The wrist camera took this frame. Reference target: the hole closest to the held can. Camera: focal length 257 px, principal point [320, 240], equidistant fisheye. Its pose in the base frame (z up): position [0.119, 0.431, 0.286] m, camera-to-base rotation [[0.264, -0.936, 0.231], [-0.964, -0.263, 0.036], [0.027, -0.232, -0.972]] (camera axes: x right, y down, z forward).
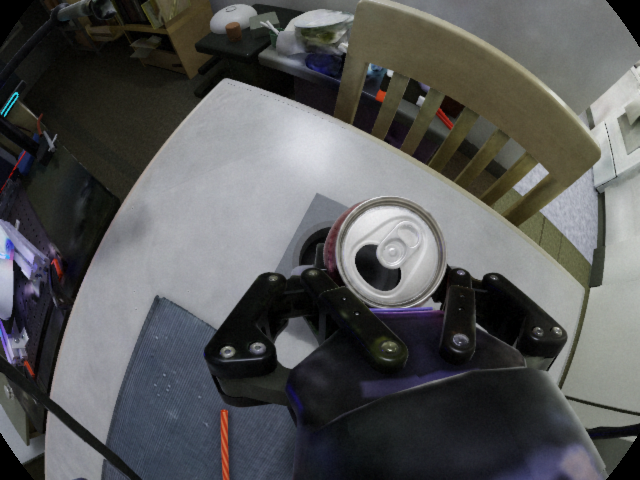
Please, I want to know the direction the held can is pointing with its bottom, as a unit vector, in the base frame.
[0.05, -0.05, -1.00]

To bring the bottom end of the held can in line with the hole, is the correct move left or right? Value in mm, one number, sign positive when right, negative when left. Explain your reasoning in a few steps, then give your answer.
Bottom at [362, 272], hole at [335, 261]
Gap along the axis ≈ 3.2 mm
Pushed straight in, it lands at [361, 272]
Its miss has a component of 26.6 px right
Scale that way ≈ 1.06 px/mm
Offset = 26.6 / 1.06 = 25.1 mm
So: -25.1

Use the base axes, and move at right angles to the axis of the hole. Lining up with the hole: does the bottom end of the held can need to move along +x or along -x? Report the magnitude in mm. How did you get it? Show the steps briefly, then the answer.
Move right ≈ -25.0 mm, along [0.26, -0.96, 0.00]
Move toward the bottom of the picture ≈ -10.9 mm, along [-0.96, -0.26, 0.00]
x: -25.0 × 0.26 + -10.9 × -0.96 = 4.0 mm
So: +x, 4.0 mm

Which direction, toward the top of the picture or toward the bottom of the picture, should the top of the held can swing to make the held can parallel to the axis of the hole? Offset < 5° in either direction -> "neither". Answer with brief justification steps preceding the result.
Bottom at [362, 272]
50 mm back along its center line: [371, 267]
If it were straight, that would be at [375, 264]
The difference has a component of 2.1 px toward the bottom of the picture
At about 1.35 px/mm, that's 2.1 / 1.35 = 1.6 mm
Its top leans asin(1.6 / 50) = 2° that way, so its bottom points toward the top of the picture
So: neither

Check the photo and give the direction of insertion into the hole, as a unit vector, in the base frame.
[0.00, 0.00, -1.00]

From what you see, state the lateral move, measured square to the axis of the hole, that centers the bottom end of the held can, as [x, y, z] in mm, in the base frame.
[3.9, 27.0, 0.0]

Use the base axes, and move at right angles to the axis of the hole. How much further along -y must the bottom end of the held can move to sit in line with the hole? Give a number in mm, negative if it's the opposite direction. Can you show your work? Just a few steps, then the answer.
Move right ≈ -25.0 mm, along [0.26, -0.96, 0.00]
Move toward the bottom of the picture ≈ -10.9 mm, along [-0.96, -0.26, 0.00]
y: -25.0 × -0.96 + -10.9 × -0.26 = 26.8 mm
So: -26.8

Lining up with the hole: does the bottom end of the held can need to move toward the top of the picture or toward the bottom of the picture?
Up

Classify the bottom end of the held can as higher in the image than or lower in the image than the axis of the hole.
Lower

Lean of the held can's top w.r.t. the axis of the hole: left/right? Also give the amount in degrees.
Left, 4°
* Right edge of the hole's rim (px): [370, 261]
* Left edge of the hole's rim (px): [298, 261]
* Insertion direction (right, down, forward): [-0.03, 0.23, 0.97]
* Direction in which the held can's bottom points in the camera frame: [0.04, 0.20, 0.98]
